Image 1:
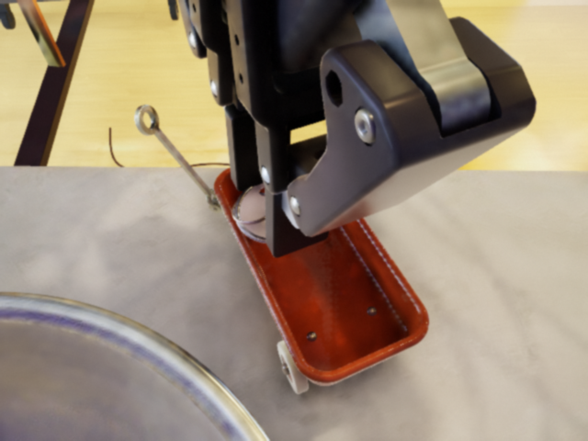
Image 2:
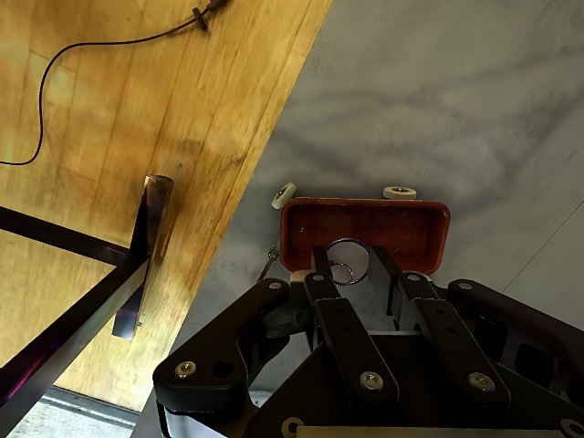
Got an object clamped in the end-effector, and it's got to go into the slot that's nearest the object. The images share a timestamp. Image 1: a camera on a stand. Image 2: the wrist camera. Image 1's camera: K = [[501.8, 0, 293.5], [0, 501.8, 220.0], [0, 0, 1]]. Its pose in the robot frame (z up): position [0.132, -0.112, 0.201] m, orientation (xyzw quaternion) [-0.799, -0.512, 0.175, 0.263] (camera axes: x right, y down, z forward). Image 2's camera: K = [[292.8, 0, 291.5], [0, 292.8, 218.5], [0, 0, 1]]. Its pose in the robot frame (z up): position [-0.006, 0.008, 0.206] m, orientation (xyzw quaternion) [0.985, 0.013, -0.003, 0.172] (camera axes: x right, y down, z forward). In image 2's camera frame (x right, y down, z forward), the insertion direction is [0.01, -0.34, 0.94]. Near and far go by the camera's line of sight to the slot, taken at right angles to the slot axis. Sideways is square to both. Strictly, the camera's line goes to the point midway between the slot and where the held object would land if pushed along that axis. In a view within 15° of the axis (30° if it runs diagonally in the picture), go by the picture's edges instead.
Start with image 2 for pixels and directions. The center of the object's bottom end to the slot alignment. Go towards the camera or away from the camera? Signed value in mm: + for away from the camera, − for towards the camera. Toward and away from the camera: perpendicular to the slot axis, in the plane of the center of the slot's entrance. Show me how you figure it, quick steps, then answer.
Image 2: leading end at (343, 261), slot at (363, 239)
Image 1: leading end at (274, 210), slot at (311, 243)
Let g be the gap along the axis, d the offset away from image 2's camera, and s the offset to the right in image 2
s ≈ -15.4 mm
In image 2 it looks 6.1 mm out along the axis: 0.45 g + 0.89 d + 0.08 s = 6.1
In image 1 it looks 11.9 mm out along the axis: 0.56 g - 0.66 d - 0.5 s = 11.9
Solving: g = 10.8 mm, d = 2.8 mm
=> -2.8
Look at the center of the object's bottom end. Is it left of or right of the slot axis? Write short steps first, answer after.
Leading end at (343, 261), slot at (363, 239)
Gap along the axis ≈ 10.8 mm
Pushed straight in, it lands at (341, 253)
Its miss has a component of 25.5 px left
Scale that way ≈ 1.66 px/mm
Offset = 25.5 / 1.66 = 15.4 mm
=> left
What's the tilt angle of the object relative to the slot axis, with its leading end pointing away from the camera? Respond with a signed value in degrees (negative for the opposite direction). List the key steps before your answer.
Leading end at (343, 261)
10 mm back along its center line: (346, 270)
If it were straight, that would be at (346, 270)
The difference has a component of 0.7 px away from the camera
At about 1.6 px/mm, that's 0.7 / 1.6 = 0.4 mm
Its rear end leans asin(0.4 / 10) = 2° that way, so its leading end points towards the camera
=> -2
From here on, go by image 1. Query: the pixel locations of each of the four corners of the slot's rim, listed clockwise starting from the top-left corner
(215, 176), (309, 145), (430, 326), (313, 380)
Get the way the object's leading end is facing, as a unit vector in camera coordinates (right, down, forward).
[0.04, 0.57, 0.82]
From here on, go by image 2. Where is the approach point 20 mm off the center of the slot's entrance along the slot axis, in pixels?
(371, 254)
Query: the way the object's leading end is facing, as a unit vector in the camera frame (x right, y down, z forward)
[0.00, -0.38, 0.93]
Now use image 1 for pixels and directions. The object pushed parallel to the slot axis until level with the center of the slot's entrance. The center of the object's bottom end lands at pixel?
(275, 227)
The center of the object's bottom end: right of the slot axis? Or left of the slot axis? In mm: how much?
13.5 mm left
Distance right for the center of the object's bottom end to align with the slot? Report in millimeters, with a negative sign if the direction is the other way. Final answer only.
+13.5
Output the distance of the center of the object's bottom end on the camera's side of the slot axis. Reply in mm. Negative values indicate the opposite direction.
-7.9
